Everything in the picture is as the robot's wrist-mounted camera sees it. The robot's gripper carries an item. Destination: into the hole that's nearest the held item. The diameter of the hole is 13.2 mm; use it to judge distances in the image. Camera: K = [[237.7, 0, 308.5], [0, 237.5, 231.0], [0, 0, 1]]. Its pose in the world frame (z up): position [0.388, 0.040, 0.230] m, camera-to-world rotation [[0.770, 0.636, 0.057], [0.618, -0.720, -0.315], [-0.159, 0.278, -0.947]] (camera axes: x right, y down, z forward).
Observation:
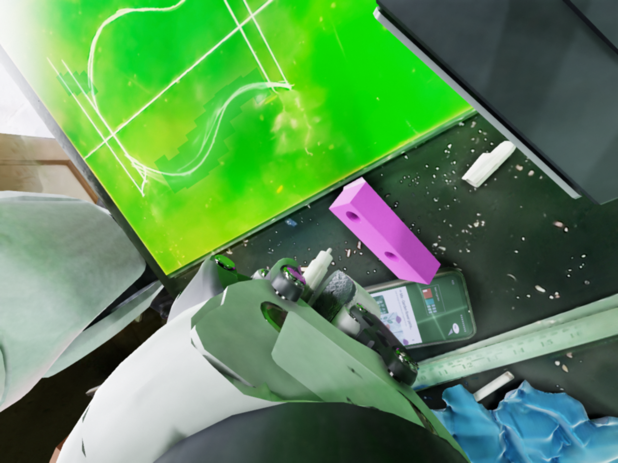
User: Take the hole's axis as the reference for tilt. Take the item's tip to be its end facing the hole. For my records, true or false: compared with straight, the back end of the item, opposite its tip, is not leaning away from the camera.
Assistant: True
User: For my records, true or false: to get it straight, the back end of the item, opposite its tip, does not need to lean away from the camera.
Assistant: False
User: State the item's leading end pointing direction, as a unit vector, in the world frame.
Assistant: [-0.04, 0.73, -0.68]
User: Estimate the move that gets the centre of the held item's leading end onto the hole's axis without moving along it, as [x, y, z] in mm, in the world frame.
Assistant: [0.1, -1.3, -1.9]
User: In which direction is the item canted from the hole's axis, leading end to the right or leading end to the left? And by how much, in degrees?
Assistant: Left, 4 degrees
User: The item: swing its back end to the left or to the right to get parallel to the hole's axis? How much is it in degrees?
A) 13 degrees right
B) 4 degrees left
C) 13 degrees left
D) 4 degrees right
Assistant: B
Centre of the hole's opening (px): (353, 217)
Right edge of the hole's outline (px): (360, 222)
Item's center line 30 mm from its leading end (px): (307, 284)
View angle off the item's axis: 66 degrees
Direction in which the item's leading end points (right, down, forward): [0.53, -0.74, 0.41]
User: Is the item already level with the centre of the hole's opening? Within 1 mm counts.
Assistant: No
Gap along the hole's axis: 0.0299 m
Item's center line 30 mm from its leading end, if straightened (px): (304, 283)
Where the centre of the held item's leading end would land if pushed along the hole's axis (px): (354, 216)
